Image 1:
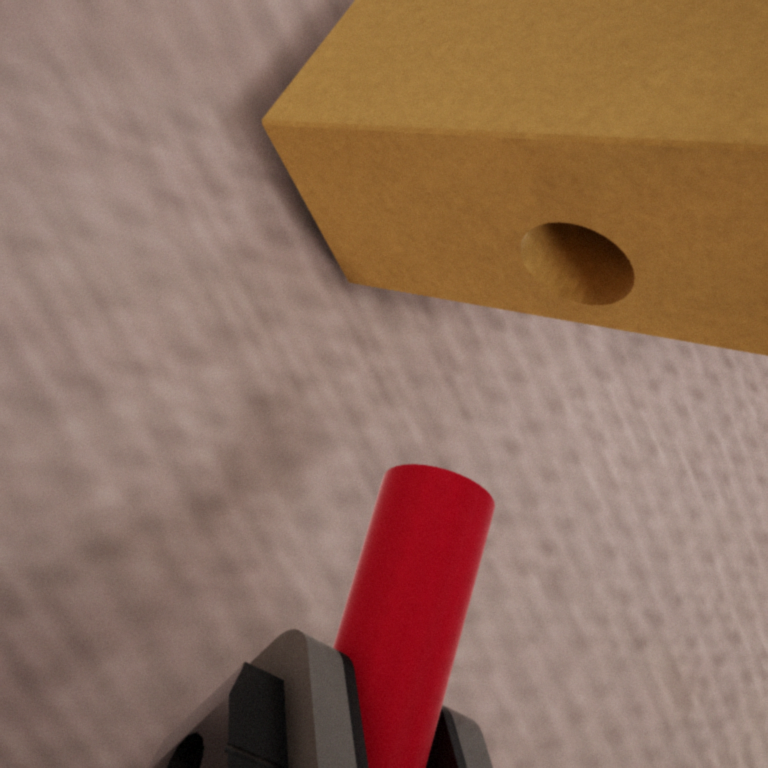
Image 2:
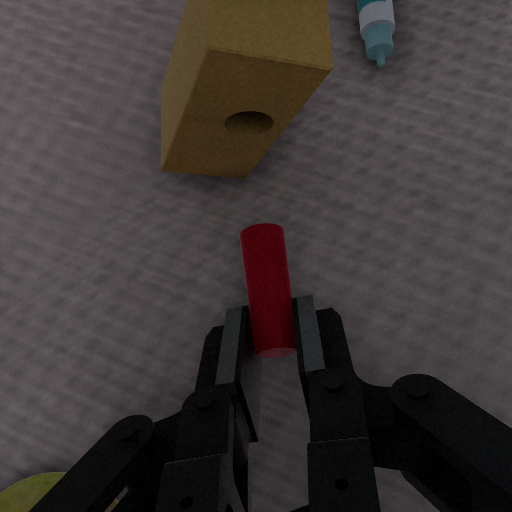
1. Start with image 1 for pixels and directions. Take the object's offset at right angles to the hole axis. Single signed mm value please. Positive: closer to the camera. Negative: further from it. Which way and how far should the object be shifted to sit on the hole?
7

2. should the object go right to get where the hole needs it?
yes

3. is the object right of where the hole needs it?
no

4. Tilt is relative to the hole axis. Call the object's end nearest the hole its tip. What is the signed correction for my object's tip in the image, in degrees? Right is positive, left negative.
10°

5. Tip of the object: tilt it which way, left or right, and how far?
10° to the right

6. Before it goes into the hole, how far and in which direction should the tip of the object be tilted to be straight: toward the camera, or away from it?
5° toward the camera
